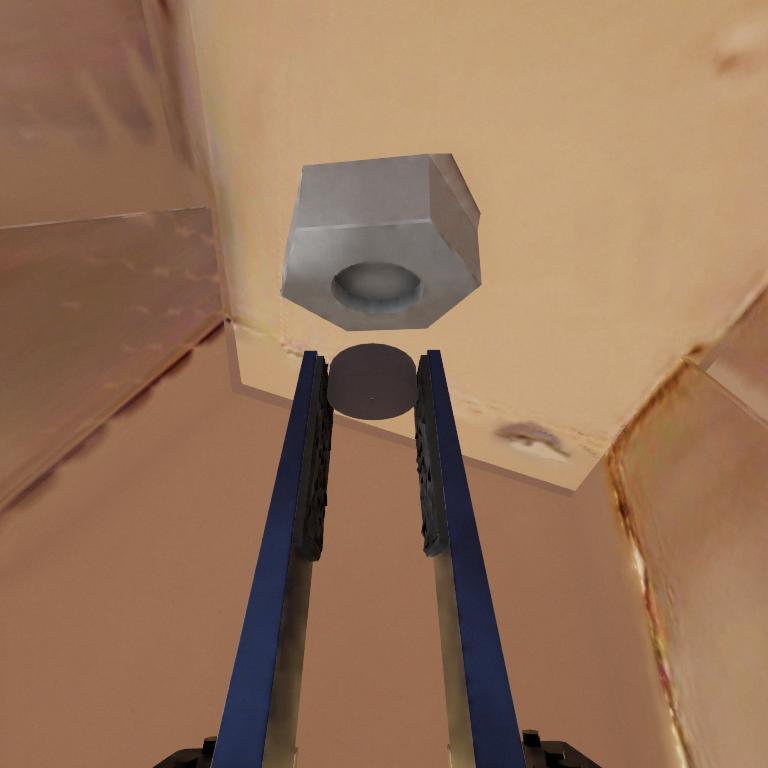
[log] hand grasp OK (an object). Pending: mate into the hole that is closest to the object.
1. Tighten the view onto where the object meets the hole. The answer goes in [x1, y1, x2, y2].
[280, 210, 490, 420]
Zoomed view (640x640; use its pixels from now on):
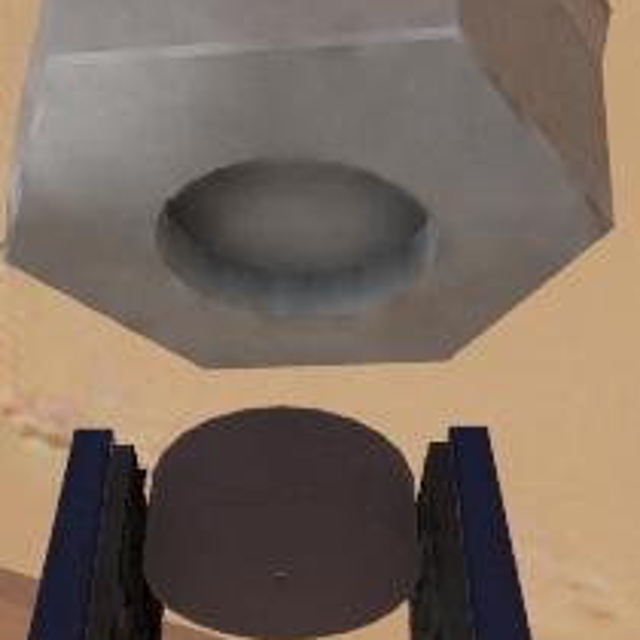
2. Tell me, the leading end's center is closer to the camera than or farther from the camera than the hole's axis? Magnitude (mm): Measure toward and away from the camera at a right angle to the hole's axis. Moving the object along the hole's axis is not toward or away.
0 mm
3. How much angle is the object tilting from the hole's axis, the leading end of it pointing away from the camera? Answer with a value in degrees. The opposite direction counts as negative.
17
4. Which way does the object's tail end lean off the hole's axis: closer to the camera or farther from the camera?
Closer
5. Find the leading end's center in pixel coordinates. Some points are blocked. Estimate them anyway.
(283,490)
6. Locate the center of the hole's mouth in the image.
(296,248)
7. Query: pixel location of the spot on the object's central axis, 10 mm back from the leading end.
(282,569)
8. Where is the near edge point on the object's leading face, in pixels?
(285,402)
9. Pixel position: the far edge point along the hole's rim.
(294,317)
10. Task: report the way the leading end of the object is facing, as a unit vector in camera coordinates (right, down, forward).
[-0.01, -0.83, 0.56]
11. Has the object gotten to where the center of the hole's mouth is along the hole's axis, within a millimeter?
No
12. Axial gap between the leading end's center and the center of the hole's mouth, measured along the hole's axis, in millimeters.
30 mm
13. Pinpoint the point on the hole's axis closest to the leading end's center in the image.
(289,491)
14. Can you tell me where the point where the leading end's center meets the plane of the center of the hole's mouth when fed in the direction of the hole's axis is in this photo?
(290,246)
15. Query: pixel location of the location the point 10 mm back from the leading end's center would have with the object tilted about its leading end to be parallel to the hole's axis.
(281,581)
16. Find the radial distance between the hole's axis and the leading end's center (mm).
1 mm
